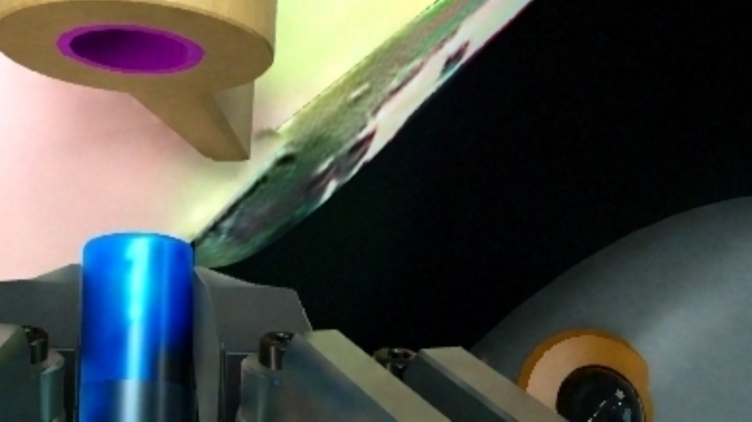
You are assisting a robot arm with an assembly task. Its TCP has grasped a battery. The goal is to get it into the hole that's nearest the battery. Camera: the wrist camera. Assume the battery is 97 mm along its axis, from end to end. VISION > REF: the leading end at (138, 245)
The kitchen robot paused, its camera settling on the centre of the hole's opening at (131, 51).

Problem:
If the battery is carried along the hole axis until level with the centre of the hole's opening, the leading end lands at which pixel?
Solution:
(155, 54)
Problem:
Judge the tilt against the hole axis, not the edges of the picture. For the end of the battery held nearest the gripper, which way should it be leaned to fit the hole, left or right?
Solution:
left
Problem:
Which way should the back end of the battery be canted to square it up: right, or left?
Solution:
It should be canted left.
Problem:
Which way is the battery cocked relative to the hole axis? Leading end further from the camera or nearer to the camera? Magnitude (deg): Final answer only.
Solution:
3° further
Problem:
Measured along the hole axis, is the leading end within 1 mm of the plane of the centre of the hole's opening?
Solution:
No
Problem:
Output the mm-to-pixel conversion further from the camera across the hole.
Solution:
1.9
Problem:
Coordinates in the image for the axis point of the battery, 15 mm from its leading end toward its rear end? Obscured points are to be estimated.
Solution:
(135, 341)
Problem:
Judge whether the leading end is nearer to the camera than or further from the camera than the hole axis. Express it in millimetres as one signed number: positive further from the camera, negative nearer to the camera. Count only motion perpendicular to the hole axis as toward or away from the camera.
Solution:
0.3
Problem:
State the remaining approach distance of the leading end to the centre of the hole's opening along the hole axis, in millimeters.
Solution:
32.3 mm
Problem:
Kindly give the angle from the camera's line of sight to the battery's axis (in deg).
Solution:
76
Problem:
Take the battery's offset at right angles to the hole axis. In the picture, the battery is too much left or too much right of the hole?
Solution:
Too much right
